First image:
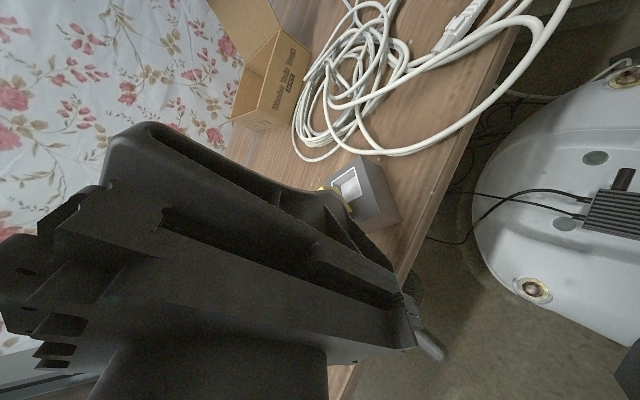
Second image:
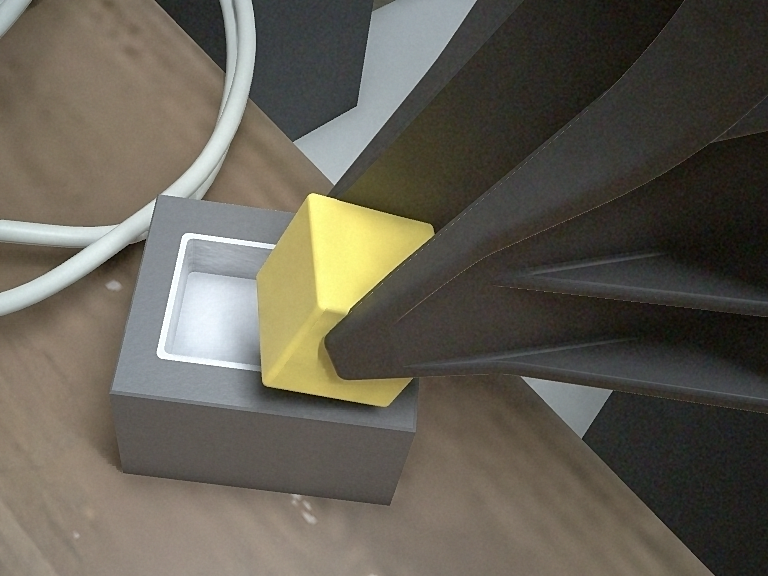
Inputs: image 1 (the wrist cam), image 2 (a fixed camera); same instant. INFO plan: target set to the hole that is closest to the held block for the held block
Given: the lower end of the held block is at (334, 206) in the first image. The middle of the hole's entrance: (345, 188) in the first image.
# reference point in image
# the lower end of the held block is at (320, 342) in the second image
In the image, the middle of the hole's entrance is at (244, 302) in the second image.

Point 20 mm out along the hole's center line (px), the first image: (329, 181)
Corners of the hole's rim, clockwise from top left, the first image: (332, 182), (353, 167), (361, 194), (337, 207)
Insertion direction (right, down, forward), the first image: [0.74, 0.21, 0.64]
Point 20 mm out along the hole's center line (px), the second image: (247, 243)
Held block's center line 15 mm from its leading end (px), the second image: (356, 294)
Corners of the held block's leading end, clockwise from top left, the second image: (253, 275), (372, 301), (387, 410), (260, 388)
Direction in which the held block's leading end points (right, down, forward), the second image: [-0.46, 0.58, 0.67]
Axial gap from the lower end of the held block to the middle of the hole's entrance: 7.6 mm
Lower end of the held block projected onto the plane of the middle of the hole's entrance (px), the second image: (316, 361)
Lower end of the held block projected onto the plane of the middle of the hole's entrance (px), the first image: (339, 208)
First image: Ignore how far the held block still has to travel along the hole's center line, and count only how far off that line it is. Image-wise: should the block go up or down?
Up
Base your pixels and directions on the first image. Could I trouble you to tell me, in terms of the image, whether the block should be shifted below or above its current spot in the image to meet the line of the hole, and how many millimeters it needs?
Above, 18.8 mm
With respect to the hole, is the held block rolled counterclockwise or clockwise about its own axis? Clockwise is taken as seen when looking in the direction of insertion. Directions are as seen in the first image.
Counterclockwise
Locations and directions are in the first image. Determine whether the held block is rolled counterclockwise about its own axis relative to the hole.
Yes
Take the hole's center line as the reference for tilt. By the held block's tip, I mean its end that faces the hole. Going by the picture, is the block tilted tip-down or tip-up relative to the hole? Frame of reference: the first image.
tip-up
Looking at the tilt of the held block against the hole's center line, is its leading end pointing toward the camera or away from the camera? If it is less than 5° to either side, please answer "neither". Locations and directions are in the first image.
Away
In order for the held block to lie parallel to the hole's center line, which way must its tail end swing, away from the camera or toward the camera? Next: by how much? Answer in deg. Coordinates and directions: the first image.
20° away
